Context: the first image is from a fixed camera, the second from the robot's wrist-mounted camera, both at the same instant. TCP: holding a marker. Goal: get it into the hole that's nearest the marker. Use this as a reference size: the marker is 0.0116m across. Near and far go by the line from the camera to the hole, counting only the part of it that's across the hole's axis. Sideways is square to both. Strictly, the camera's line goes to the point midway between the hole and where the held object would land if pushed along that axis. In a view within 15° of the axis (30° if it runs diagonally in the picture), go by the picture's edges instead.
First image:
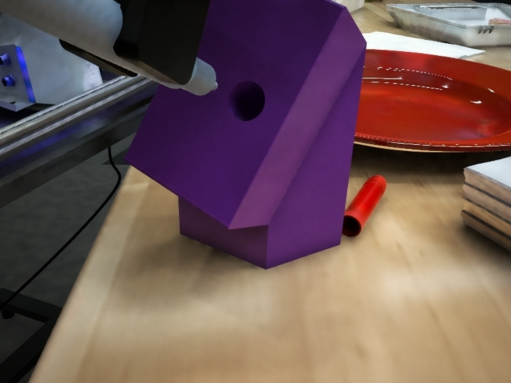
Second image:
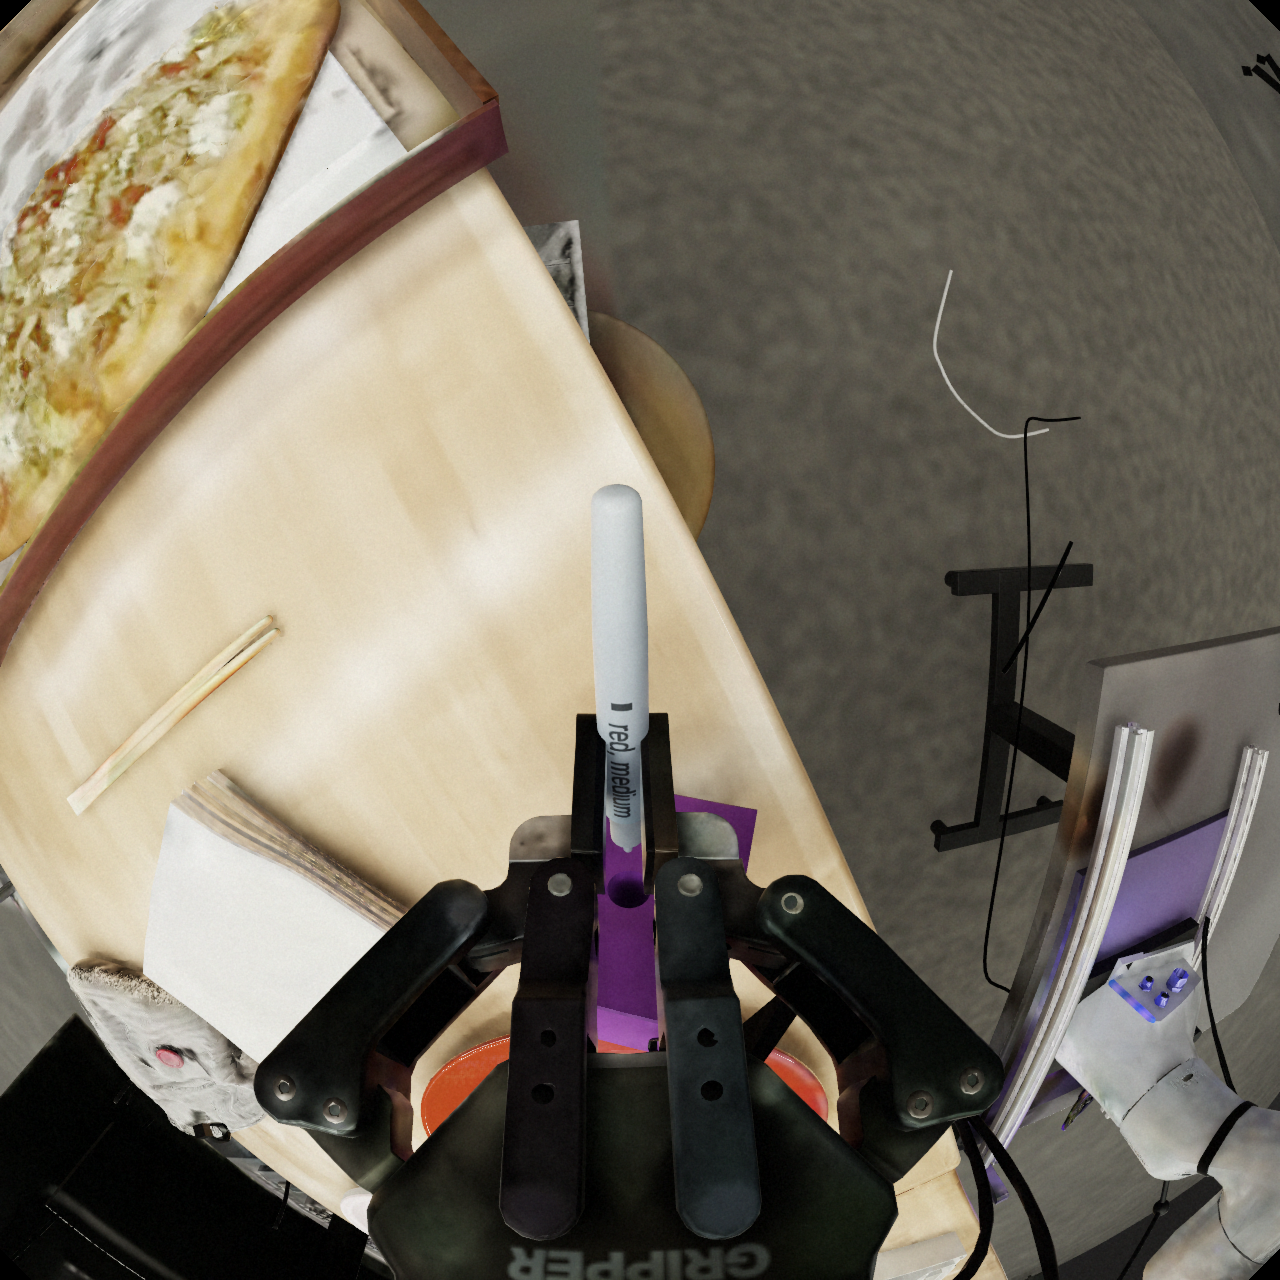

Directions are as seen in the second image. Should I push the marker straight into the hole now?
Yes. It's lined up and straight, so push it straight in.
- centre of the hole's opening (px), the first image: (246, 100)
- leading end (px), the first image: (215, 86)
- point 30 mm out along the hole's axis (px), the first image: (205, 81)
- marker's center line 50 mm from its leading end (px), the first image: (109, 31)
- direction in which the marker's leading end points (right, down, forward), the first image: [0.36, 0.03, 0.93]
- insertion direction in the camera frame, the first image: [0.38, 0.02, 0.92]
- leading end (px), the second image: (628, 850)
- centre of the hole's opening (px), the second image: (629, 889)
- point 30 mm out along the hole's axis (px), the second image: (628, 838)
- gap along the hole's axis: 24 mm
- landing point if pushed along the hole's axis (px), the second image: (628, 888)
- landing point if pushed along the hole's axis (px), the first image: (246, 101)
